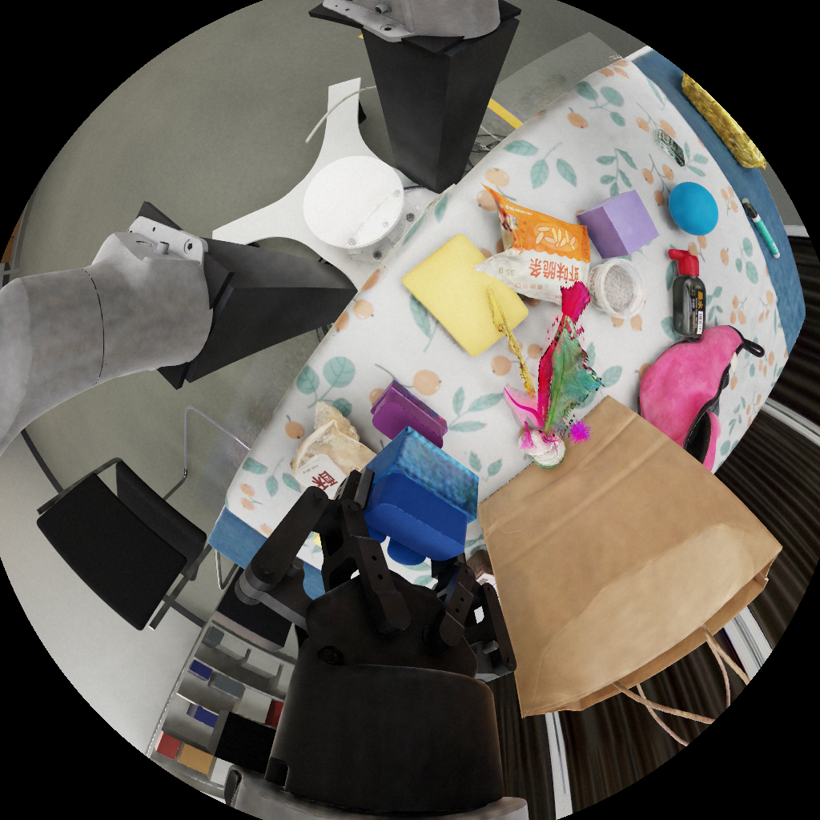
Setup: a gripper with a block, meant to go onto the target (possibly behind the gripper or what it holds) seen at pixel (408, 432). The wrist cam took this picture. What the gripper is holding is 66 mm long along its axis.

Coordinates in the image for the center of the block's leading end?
[416, 475]
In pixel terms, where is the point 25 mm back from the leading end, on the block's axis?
[409, 502]
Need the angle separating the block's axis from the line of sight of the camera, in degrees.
47°
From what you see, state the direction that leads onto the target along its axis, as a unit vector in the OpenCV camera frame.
[0.04, -0.37, 0.93]
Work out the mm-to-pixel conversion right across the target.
1.3
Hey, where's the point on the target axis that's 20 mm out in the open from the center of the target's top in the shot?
[406, 445]
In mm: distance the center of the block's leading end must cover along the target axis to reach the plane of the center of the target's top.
34.1 mm
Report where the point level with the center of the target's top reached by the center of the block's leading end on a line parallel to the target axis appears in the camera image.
[417, 451]
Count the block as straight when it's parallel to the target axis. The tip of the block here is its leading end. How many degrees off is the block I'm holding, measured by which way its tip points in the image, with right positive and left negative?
8°
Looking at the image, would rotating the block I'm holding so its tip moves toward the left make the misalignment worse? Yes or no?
No
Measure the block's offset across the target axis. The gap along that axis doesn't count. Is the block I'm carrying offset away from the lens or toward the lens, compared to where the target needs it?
It's offset away from the lens.
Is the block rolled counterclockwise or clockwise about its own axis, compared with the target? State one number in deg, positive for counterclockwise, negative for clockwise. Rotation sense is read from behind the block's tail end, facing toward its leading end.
1
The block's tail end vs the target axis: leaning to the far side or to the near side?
far side
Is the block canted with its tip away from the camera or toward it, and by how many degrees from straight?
Tip toward the camera, 12°
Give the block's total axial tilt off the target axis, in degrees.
15°
